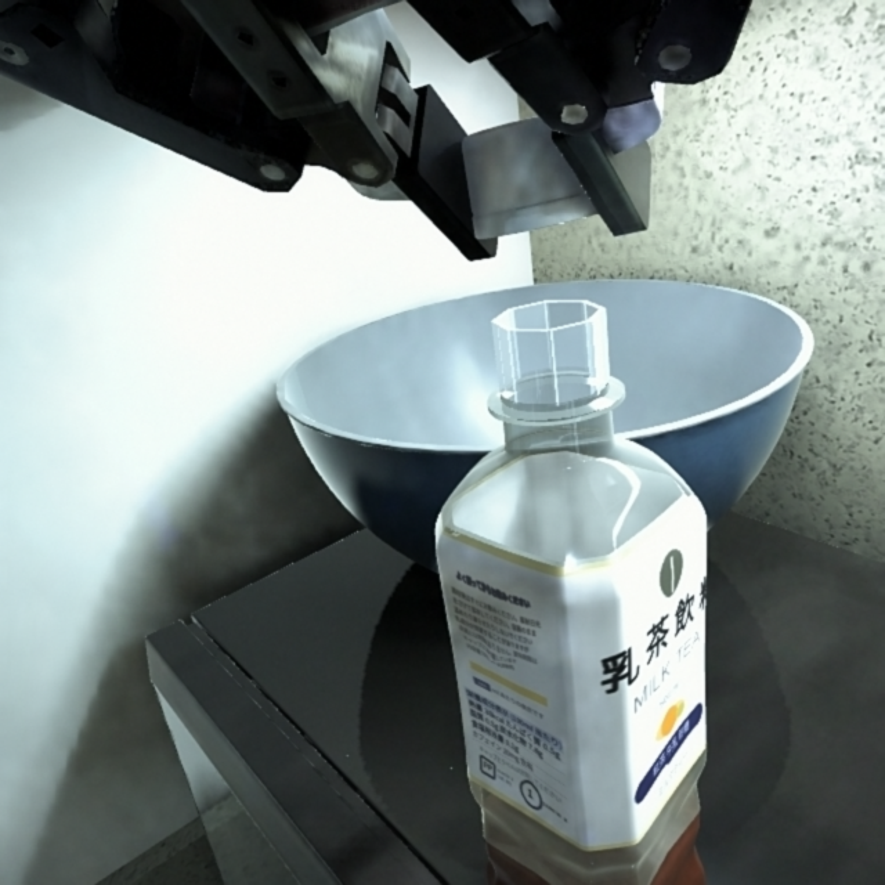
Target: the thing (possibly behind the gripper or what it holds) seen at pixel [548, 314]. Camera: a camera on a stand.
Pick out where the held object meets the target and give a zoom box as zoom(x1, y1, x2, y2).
zoom(450, 100, 740, 390)
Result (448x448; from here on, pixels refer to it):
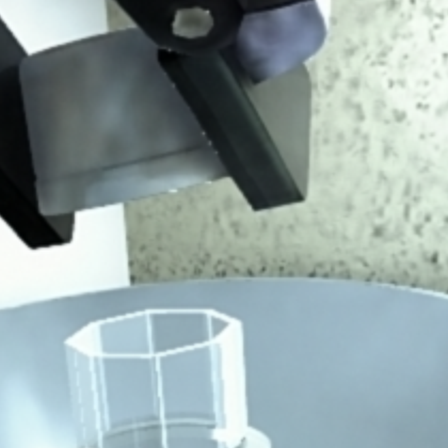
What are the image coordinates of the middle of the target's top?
(152, 331)
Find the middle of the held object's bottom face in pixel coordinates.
(147, 190)
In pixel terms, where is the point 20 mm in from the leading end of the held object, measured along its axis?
(122, 46)
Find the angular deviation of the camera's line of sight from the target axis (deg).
75 degrees
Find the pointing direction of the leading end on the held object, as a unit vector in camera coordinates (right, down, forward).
[0.21, 0.93, 0.30]
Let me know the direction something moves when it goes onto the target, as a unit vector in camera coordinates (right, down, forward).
[0.13, 0.91, 0.40]
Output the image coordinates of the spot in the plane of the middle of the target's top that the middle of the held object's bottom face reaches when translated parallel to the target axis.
(158, 327)
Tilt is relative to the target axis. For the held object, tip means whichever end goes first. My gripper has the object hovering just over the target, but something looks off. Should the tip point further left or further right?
Further left.
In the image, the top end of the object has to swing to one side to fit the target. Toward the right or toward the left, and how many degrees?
Toward the right, 5°
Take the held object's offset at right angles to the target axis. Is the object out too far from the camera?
Yes
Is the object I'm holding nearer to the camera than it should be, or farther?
It's farther than it should be.
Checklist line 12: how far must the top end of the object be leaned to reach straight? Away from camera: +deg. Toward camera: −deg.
-5°
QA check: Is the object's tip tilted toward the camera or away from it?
The tip is tilted 5° toward the camera.
